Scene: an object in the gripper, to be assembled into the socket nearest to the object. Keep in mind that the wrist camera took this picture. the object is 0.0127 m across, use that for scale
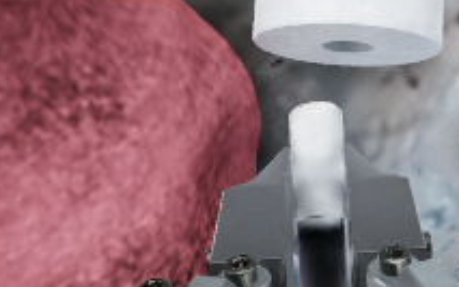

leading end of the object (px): (315, 107)
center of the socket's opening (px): (347, 47)
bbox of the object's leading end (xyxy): [289, 100, 341, 115]
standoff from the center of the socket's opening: 16.5 mm
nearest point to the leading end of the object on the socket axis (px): (344, 111)
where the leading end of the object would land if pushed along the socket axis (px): (319, 42)
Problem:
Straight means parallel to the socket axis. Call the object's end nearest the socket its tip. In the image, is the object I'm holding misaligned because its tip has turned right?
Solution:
No
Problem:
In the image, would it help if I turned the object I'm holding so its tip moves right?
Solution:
Yes
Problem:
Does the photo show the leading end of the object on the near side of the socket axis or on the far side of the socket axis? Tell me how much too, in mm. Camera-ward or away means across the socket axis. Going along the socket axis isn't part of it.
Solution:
Hard to tell from this view: probably between 10.0 mm to the near side and 0.0 mm. A closer look or another angle would help.
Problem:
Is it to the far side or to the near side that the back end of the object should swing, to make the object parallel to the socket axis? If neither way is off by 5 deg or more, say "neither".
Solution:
far side
